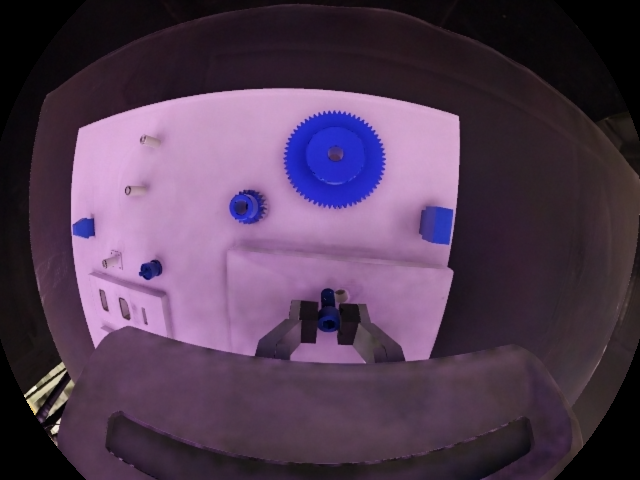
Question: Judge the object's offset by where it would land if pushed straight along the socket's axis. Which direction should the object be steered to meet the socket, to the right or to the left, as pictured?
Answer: It should be steered to the right.

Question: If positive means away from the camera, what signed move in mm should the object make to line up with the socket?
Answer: +3.6 mm

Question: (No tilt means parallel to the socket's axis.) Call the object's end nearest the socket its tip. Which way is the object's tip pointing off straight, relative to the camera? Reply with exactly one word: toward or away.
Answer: toward

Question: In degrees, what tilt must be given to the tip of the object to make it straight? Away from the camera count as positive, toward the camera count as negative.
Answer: +16°
